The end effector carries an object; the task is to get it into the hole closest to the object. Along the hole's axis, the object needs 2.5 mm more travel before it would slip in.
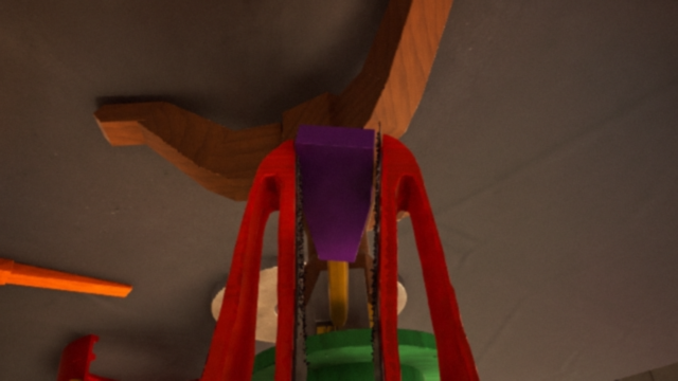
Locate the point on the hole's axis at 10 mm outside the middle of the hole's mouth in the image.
(325, 316)
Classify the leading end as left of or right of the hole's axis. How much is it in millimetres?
Right, 3.9 mm
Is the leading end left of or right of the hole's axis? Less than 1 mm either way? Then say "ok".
Right
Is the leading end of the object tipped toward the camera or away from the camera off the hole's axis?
Toward
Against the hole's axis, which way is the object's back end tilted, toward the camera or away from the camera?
Away
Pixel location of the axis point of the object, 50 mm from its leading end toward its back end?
(337, 211)
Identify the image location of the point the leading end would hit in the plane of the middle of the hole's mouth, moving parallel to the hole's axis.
(339, 323)
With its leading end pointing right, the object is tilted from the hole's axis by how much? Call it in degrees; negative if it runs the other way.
0.9
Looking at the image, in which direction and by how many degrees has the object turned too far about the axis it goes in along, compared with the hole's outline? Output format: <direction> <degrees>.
clockwise 10.8
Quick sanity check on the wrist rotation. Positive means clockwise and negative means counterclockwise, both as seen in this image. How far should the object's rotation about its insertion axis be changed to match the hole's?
-10.8°
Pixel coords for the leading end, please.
(339, 320)
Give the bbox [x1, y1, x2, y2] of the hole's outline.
[315, 319, 336, 339]
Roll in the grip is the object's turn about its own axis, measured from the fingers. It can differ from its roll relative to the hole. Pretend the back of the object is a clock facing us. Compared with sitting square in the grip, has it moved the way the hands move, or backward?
It has moved the way the hands move, 7.5°.
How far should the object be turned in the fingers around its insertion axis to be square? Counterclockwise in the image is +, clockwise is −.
7.5°
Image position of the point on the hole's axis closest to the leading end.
(326, 326)
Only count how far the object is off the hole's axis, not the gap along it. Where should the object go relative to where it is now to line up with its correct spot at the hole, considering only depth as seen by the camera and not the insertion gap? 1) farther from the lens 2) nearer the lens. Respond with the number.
2
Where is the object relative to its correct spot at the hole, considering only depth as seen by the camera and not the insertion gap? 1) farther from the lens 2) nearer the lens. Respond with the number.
1
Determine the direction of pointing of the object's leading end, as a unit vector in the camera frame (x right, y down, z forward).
[0.01, 0.68, 0.74]
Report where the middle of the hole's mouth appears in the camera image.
(326, 329)
